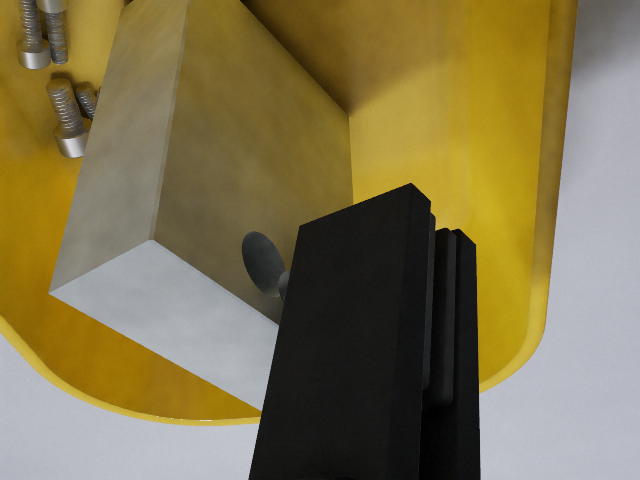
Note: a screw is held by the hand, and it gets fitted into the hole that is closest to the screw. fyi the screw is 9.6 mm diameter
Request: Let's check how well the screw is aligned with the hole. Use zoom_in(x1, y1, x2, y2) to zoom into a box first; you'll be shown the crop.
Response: zoom_in(170, 210, 400, 440)
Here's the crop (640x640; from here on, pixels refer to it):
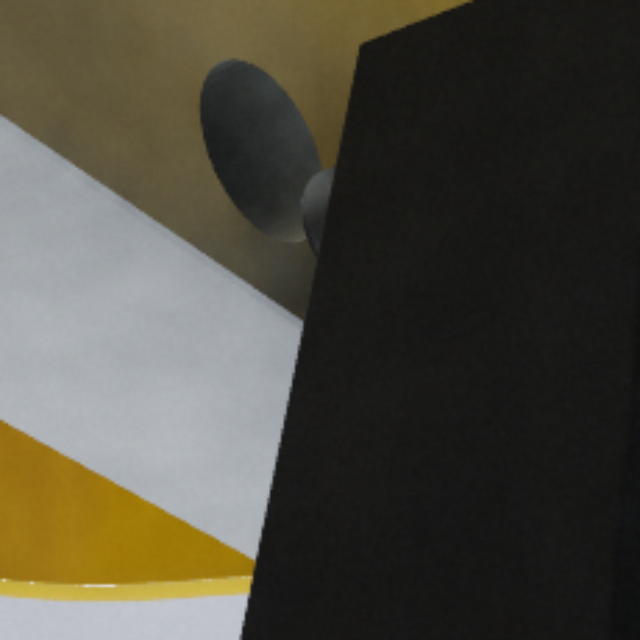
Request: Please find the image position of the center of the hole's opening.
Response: (264, 150)
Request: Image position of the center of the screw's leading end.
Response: (337, 230)
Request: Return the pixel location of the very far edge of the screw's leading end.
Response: (367, 215)
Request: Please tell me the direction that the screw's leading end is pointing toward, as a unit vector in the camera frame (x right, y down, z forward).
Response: [-0.77, 0.37, 0.51]
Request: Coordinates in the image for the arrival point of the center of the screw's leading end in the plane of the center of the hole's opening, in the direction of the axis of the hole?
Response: (314, 240)
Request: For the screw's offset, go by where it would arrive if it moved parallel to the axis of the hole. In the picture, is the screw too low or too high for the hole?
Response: It's too low in the picture.
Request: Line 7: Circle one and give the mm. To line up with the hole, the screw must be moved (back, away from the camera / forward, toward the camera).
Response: Forward, toward the camera, 1.3 mm
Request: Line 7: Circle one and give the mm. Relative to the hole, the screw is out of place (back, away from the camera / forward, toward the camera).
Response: Back, away from the camera, 1.3 mm
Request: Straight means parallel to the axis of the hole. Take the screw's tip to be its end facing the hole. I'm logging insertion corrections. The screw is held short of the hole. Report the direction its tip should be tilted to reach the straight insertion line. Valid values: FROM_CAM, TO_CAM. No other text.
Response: TO_CAM
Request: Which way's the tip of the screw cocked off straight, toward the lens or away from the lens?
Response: Away
